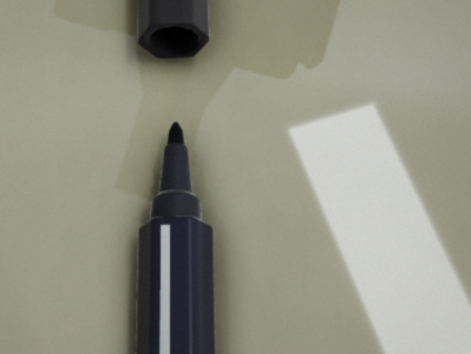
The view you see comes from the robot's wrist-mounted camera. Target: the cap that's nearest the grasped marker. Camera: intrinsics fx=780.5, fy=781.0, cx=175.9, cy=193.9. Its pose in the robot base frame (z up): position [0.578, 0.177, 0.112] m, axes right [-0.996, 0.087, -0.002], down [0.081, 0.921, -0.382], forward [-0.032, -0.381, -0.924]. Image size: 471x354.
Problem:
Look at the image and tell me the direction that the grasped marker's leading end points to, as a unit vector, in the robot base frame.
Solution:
[-0.09, -1.00, 0.00]

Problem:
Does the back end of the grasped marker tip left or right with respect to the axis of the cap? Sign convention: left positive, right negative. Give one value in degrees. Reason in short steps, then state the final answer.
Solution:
Leading end at (175, 121)
30 mm back along its center line: (175, 309)
If it were straight, that would be at (179, 309)
The difference has a component of 3.8 px left
At about 7.05 px/mm, that's 3.8 / 7.05 = 0.5 mm
Its back end leans asin(0.5 / 30) = 1° that way, so its leading end points right
Final answer: 1

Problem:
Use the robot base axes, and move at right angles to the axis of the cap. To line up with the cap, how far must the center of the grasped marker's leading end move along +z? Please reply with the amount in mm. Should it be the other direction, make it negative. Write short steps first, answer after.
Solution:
Move right ≈ -0.1 mm, along [-1.00, 0.07, 0.01]
Move to the far side ≈ -2.4 mm, along [-0.01, 0.00, -1.00]
z: -0.1 × 0.01 + -2.4 × -1.0 = 2.4 mm
Final answer: 2.4

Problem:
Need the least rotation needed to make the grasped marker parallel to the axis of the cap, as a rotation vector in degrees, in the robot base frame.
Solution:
[0, 0, 1]

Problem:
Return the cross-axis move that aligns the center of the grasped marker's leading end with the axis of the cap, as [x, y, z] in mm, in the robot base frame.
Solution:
[0.1, 0.0, 2.4]

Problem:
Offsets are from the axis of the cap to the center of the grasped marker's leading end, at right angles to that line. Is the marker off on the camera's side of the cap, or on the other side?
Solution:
the other side

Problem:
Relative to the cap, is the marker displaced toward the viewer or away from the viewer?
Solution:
Away from the viewer
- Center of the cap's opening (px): (173, 41)
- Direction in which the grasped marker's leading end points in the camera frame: [0.00, -0.92, 0.38]

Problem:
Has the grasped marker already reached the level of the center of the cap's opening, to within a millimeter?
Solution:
No
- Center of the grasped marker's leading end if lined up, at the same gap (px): (175, 114)
